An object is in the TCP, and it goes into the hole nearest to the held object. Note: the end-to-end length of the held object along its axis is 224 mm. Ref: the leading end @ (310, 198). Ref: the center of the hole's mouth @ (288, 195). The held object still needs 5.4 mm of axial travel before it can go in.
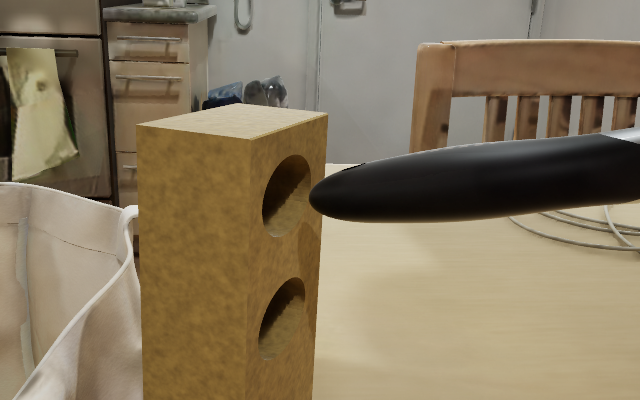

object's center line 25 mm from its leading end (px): (395, 189)
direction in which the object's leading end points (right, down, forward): [-0.92, 0.09, 0.38]
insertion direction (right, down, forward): [-0.93, -0.15, 0.33]
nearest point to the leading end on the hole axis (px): (306, 198)
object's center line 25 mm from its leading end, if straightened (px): (395, 211)
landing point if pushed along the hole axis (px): (293, 195)
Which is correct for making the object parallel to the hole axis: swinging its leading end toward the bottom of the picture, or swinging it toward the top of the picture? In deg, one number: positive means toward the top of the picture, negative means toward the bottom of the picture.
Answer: 14
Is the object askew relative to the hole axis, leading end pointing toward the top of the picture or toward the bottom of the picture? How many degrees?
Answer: 14° down
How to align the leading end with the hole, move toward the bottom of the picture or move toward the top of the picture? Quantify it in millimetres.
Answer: 0.2 mm down
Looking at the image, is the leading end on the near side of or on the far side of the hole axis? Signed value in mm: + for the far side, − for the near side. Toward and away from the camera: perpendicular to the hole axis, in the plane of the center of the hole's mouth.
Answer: 3.7
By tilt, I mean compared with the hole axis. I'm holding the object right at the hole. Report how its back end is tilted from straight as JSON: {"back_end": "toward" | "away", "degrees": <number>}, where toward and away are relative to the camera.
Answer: {"back_end": "toward", "degrees": 4}
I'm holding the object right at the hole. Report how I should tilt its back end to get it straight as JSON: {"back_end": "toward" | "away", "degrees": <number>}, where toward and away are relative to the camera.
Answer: {"back_end": "away", "degrees": 4}
